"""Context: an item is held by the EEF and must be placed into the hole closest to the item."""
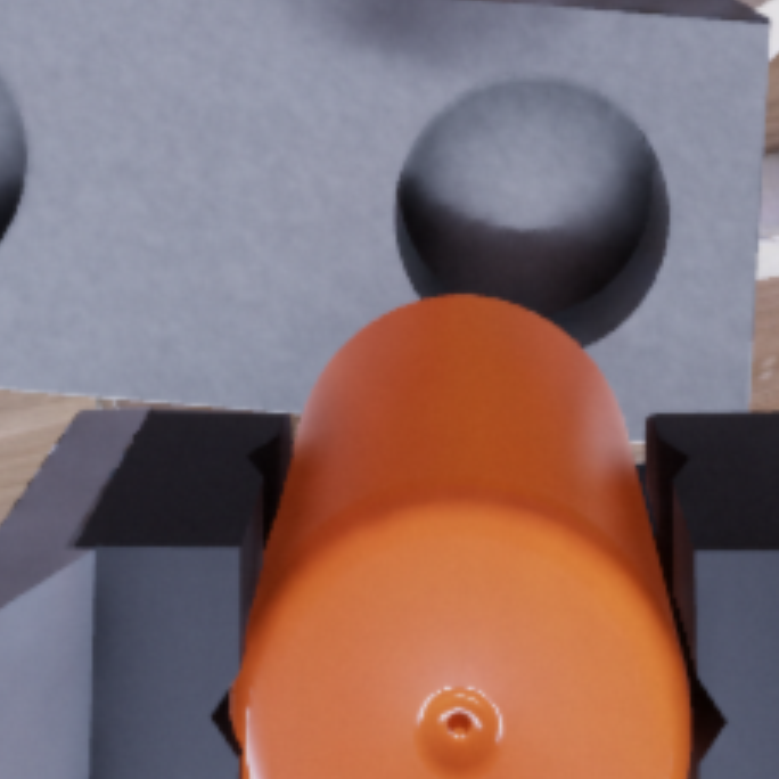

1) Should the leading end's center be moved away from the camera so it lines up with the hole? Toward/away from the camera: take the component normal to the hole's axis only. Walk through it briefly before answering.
Leading end at (462, 467), hole at (531, 214)
Gap along the axis ≈ 34.5 mm
Pushed straight in, it lands at (458, 281)
Its miss has a component of 58.2 px away from the camera
Scale that way ≈ 9.29 px/mm
Offset = 58.2 / 9.29 = 6.3 mm
Final answer: no

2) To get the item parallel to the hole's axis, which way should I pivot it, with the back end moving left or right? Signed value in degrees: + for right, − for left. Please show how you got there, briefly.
Leading end at (462, 467)
20 mm back along its center line: (459, 674)
If it were straight, that would be at (465, 669)
The difference has a component of 6.3 px left
At about 16.74 px/mm, that's 6.3 / 16.74 = 0.4 mm
Its back end leans asin(0.4 / 20) = 1° that way, so its leading end points right
Final answer: 1

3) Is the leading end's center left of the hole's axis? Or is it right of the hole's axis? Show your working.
Leading end at (462, 467), hole at (531, 214)
Gap along the axis ≈ 34.5 mm
Pushed straight in, it lands at (458, 281)
Its miss has a component of 79.7 px left
Scale that way ≈ 8.97 px/mm
Offset = 79.7 / 8.97 = 8.9 mm
Final answer: left

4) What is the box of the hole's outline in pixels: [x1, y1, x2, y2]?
[394, 73, 669, 358]

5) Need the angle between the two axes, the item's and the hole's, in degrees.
1
